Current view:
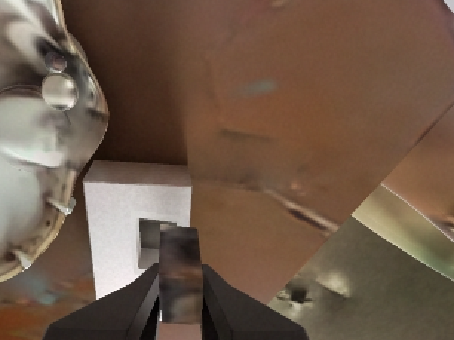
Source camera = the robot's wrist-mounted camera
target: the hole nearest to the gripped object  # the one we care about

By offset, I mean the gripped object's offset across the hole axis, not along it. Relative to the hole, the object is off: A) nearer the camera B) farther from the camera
A
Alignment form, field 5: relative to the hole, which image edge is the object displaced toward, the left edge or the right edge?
Right edge
